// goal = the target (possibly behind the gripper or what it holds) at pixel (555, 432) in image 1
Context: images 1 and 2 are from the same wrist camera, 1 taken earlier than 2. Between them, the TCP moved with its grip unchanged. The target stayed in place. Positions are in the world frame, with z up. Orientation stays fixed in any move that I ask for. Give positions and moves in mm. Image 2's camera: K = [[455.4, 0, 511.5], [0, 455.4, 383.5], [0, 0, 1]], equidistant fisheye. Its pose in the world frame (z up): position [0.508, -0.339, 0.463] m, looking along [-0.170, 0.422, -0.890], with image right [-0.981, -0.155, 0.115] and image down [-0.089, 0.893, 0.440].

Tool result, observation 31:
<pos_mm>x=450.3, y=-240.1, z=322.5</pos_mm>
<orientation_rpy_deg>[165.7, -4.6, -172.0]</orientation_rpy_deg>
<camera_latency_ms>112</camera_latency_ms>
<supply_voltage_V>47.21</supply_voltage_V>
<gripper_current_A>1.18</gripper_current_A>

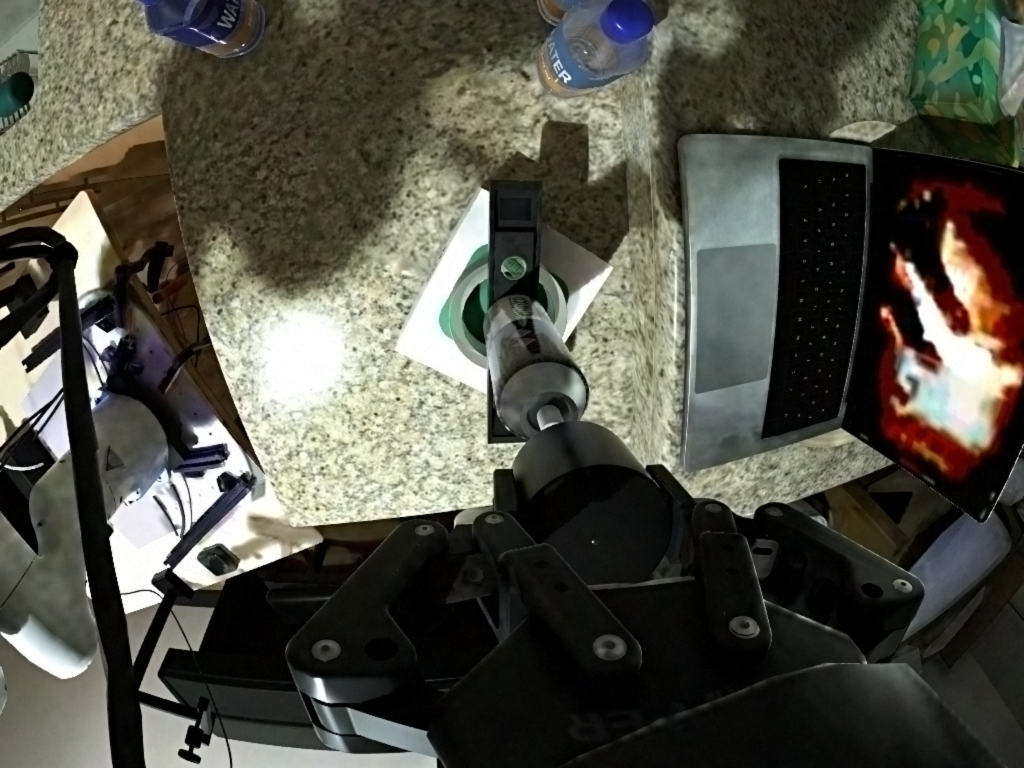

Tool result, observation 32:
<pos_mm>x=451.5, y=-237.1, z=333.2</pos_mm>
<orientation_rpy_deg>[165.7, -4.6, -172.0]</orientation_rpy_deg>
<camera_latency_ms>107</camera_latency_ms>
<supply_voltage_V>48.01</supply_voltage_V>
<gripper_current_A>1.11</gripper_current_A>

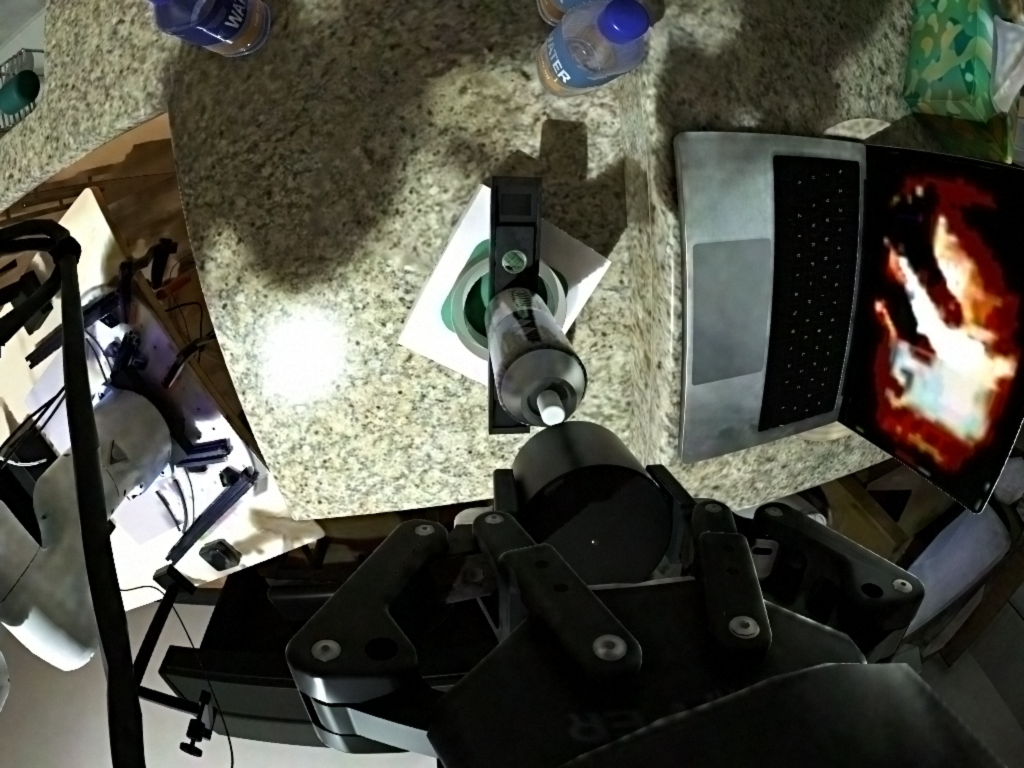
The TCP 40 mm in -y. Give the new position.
x=451.5, y=-277.1, z=333.2
